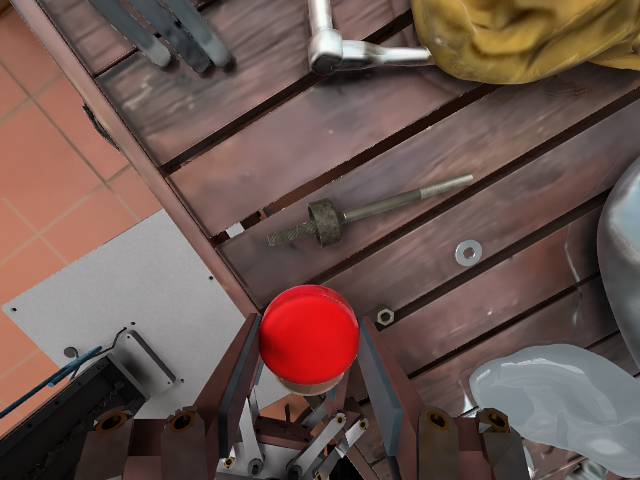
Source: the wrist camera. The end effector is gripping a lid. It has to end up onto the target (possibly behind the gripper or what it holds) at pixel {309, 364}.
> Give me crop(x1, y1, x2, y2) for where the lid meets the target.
crop(190, 210, 440, 460)
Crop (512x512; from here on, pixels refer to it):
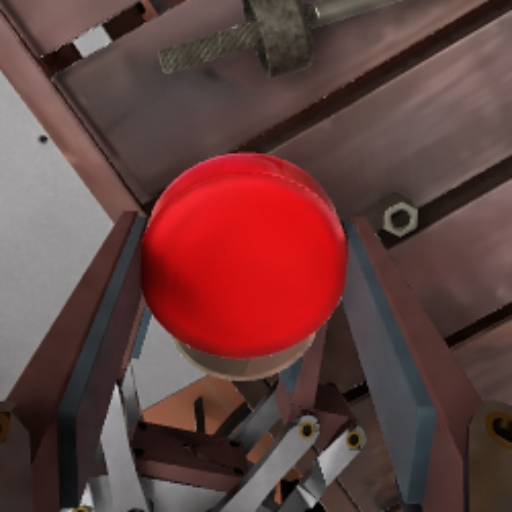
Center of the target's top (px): [245, 316]
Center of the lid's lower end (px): [244, 242]
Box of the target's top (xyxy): [167, 247, 321, 381]
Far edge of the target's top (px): [247, 381]
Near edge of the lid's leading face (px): [241, 152]
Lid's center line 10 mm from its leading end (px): [244, 264]
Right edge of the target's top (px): [321, 311]
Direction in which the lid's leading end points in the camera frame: [-0.06, -0.21, 0.98]
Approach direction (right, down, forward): [-0.07, -0.20, 0.98]
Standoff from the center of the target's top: 12.3 mm
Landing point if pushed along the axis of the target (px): [243, 220]
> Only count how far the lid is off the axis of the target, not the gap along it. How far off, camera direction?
34.8 mm too close to the camera.
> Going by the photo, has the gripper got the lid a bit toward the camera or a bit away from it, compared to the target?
A bit toward the camera, 34.8 mm.
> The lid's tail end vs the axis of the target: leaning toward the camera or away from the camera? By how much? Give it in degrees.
1° away
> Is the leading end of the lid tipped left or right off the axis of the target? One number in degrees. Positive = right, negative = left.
0
